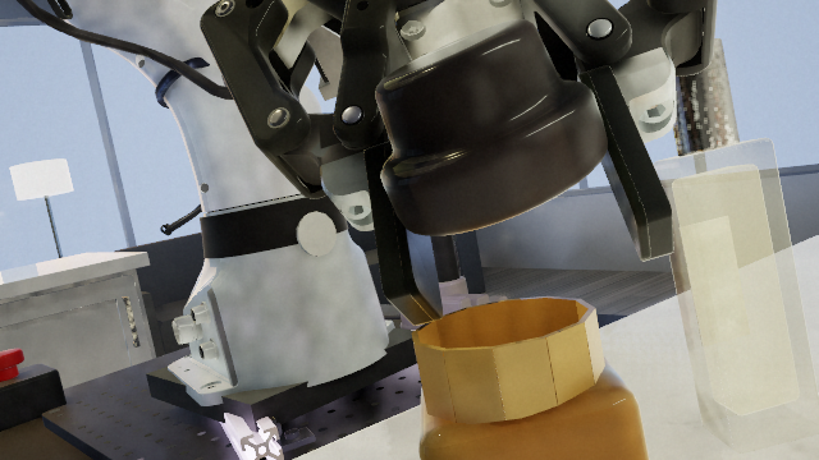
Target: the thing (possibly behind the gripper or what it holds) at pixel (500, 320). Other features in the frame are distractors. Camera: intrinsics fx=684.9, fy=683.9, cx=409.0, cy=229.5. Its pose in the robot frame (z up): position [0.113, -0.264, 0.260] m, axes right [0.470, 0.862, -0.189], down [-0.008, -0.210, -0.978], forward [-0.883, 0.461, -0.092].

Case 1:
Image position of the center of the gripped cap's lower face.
(504, 188)

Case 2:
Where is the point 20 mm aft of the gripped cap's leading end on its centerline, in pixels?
(469, 102)

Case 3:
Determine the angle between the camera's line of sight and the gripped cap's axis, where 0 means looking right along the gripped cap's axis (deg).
72.6°

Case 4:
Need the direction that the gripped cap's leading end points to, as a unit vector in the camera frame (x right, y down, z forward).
[0.41, 0.86, 0.30]

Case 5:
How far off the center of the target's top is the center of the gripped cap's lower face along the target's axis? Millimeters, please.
27.1 mm

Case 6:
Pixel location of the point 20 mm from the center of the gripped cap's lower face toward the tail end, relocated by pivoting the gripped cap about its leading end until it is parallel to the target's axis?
(487, 94)

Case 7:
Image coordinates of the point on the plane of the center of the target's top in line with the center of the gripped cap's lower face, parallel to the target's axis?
(526, 311)

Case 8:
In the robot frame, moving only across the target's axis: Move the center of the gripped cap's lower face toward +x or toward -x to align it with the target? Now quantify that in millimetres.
+x, 0.5 mm

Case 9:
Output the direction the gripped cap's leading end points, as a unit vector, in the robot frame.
[-0.08, 0.31, -0.95]

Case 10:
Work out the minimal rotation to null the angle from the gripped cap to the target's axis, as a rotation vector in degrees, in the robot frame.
[-18, -5, 0]

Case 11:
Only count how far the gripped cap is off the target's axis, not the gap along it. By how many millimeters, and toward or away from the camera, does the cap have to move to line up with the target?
4.7 mm toward the camera.

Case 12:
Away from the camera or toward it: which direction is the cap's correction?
Toward the camera.

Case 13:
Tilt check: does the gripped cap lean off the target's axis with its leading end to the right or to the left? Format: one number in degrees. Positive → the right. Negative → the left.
11.9

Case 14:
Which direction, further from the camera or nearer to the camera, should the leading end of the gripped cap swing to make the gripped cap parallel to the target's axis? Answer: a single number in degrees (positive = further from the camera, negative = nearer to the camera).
-14.2

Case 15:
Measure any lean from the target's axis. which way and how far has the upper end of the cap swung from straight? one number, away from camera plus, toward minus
-14.2°

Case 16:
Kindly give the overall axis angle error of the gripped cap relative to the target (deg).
18.5°
